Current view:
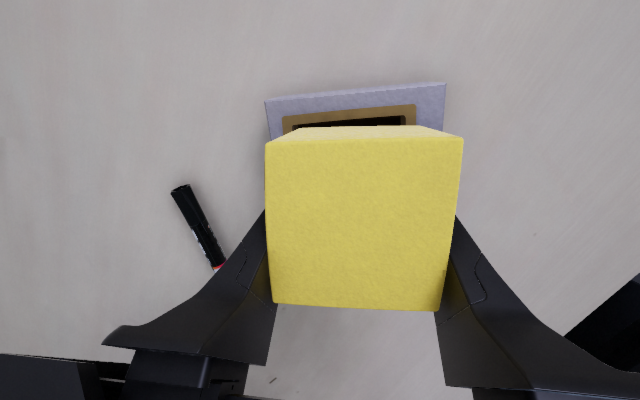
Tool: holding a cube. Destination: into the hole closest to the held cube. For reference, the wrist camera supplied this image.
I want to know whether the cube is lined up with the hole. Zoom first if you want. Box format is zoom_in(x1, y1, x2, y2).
zoom_in(230, 90, 460, 320)
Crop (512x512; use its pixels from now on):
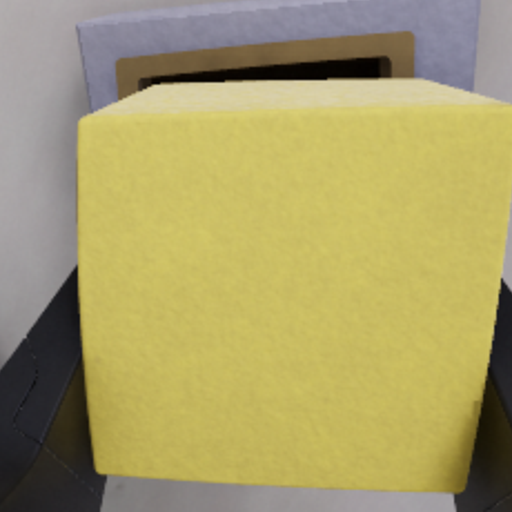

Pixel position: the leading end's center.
(281, 212)

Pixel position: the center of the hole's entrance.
(265, 187)

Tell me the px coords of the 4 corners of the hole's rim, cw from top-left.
(132, 76), (393, 54), (386, 287), (162, 294)

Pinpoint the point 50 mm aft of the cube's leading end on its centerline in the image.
(281, 298)

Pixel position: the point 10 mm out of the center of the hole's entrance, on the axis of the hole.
(265, 200)

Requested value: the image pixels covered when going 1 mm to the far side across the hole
3.6

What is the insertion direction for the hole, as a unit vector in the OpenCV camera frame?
[0.11, -0.41, 0.91]

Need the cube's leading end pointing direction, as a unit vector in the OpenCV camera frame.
[0.13, -0.33, 0.94]

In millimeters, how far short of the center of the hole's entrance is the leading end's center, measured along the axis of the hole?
17 mm

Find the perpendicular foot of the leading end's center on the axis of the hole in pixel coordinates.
(264, 210)

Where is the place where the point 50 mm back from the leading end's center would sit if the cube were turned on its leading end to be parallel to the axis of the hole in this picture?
(285, 322)

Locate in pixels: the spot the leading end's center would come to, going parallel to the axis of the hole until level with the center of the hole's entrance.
(280, 189)

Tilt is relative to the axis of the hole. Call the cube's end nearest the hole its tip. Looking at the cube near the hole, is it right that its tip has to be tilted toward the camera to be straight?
Yes

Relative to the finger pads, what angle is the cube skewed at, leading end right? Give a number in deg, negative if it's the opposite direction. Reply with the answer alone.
0

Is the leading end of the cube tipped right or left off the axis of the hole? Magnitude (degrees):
Right, 1°

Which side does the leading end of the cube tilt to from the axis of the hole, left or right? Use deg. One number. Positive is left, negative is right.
-1

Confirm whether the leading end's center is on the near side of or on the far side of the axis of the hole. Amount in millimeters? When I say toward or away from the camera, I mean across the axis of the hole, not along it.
Far side, 1 mm

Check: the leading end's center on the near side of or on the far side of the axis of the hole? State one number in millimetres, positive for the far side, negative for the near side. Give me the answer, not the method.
1

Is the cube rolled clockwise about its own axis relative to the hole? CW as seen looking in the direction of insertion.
Yes
